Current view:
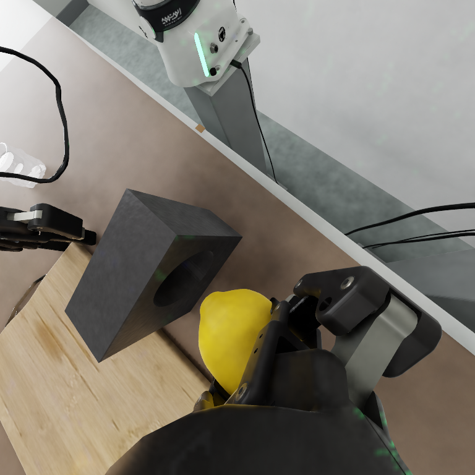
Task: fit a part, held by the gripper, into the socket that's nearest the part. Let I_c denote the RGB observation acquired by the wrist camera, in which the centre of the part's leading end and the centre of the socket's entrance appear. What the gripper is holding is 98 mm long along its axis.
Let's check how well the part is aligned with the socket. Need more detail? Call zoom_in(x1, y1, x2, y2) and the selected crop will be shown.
zoom_in(40, 150, 290, 400)
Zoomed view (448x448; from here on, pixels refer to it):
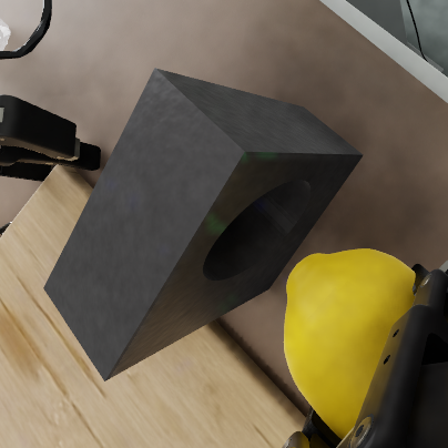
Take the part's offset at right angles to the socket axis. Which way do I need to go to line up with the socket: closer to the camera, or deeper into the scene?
Deeper into the scene.
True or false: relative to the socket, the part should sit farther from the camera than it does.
True
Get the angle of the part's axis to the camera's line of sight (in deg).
87
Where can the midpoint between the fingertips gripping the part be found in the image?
[387, 333]
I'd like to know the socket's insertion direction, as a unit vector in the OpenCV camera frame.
[-0.74, -0.60, 0.31]
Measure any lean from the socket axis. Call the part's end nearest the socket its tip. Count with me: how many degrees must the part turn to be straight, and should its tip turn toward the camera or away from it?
10 degrees, away from the camera.
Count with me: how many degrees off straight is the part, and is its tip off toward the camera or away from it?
10 degrees, toward the camera.
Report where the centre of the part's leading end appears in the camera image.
[297, 264]
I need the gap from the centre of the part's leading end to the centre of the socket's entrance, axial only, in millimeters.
30.4
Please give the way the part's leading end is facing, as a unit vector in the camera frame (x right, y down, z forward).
[-0.72, -0.67, 0.15]
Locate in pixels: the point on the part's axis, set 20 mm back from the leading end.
[330, 298]
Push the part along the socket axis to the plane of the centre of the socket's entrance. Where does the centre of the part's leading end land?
[250, 216]
